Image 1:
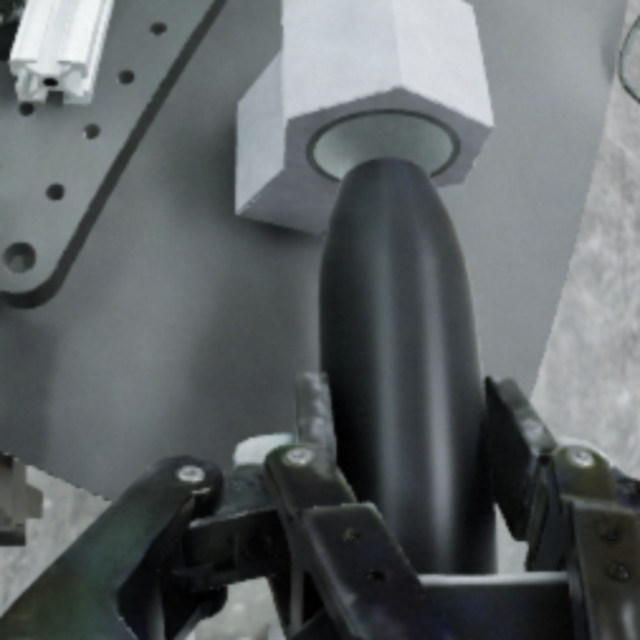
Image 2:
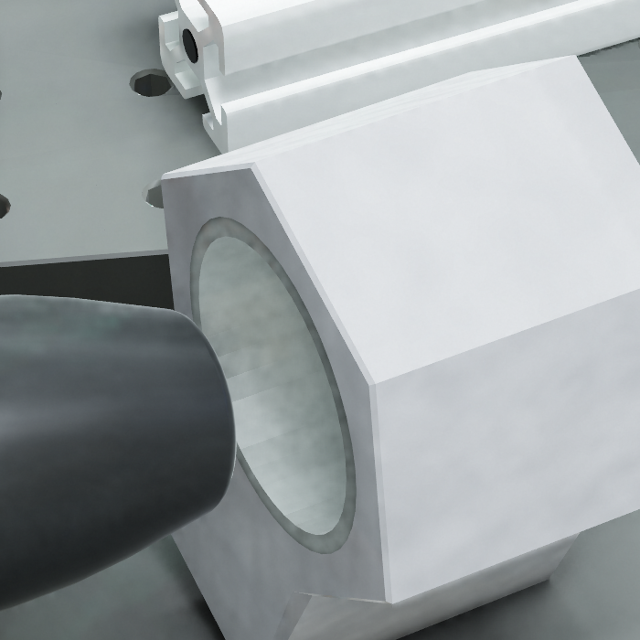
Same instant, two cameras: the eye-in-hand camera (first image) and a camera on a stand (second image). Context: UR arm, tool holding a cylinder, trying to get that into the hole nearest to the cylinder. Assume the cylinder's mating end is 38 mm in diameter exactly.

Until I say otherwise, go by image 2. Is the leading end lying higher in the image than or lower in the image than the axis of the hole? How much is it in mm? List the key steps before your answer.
Leading end at (196, 409), hole at (270, 386)
Gap along the axis ≈ 10.1 mm
Pushed straight in, it lands at (269, 383)
Its miss has a component of 3.4 px toward the top of the picture
Scale that way ≈ 8.16 px/mm
Offset = 3.4 / 8.16 = 0.4 mm
Answer: 0.4 mm higher
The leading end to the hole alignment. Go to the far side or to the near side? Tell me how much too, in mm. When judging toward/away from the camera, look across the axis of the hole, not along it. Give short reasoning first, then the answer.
Image 2: leading end at (196, 409), hole at (270, 386)
Image 1: leading end at (385, 182), hole at (383, 152)
Let g be the gap along the axis, d the offset away from image 2's camera, and s the offset downward in image 2
s ≈ -0.4 mm
In image 2 it looks 9.5 mm out along the axis: 0.94 g + 0.34 d = 9.5
In image 1 it looks -0.2 mm across the axis (right is positive): -0.9 d + 0.44 s = -0.2
Solving: g = 10.1 mm, d = 0.0 mm
Answer: 0.0 mm
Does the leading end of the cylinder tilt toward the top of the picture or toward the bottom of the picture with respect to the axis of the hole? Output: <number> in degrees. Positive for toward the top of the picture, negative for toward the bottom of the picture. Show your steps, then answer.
Leading end at (196, 409)
20 mm back along its center line: (45, 439)
If it were straight, that would be at (47, 462)
The difference has a component of 22.1 px toward the top of the picture
At about 8.36 px/mm, that's 22.1 / 8.36 = 2.6 mm
Its tail end leans asin(2.6 / 20) = 7° that way, so its leading end points toward the bottom of the picture
Answer: -7
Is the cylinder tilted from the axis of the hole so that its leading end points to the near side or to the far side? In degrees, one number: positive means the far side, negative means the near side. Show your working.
If it were straight, the cylinder would be seen about 71° from end-on
It's seen about 66° from end-on
Its tail end leans 71 - 66 = 5° to the near side, so its leading end points to the far side
Answer: 5
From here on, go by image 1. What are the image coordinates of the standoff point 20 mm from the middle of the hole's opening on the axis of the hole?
(388, 214)
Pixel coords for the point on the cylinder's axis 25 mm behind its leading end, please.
(392, 258)
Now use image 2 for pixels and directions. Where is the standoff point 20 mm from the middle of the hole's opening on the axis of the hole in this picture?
(124, 438)
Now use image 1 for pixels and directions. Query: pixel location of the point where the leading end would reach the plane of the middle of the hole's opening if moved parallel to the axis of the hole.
(382, 151)
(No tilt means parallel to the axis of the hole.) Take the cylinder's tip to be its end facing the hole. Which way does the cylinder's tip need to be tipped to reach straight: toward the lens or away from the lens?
Toward the lens, by 9°.
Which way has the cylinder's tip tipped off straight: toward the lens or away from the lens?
Away from the lens, by 9°.
